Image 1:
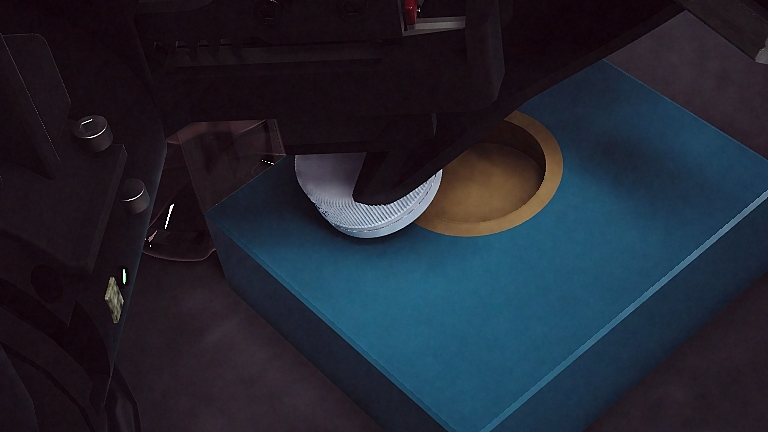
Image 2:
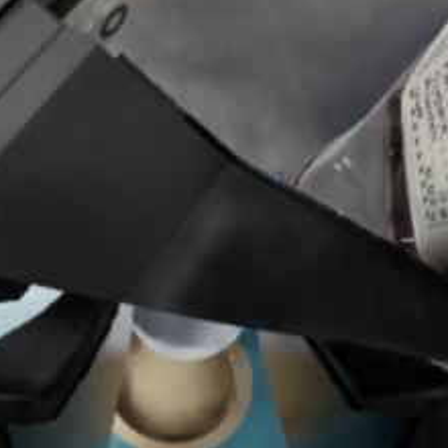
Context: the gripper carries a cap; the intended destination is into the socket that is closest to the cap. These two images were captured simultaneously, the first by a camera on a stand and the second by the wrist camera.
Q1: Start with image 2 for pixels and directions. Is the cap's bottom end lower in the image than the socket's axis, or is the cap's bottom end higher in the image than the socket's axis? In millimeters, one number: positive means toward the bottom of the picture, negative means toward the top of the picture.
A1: -22.0
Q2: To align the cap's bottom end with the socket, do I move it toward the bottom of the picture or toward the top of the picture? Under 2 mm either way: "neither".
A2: down
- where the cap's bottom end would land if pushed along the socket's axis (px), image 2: (187, 300)
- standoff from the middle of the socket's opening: 7.8 mm
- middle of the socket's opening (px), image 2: (171, 382)
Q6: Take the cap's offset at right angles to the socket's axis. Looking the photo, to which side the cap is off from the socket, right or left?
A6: Right
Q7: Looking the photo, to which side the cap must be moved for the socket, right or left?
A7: Left
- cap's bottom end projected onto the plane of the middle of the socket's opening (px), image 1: (385, 203)
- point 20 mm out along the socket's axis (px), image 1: (465, 107)
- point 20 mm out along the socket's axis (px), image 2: (168, 397)
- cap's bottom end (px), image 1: (380, 180)
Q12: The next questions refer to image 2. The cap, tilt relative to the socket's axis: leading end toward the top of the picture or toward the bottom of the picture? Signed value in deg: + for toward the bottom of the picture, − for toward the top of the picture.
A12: 16.3
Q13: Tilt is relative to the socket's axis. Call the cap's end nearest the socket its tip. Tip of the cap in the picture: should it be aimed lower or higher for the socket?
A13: higher
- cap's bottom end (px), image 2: (187, 300)
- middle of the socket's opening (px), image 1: (473, 168)
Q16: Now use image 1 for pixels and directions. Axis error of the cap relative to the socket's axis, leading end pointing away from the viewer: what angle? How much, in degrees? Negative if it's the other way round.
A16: 6.7
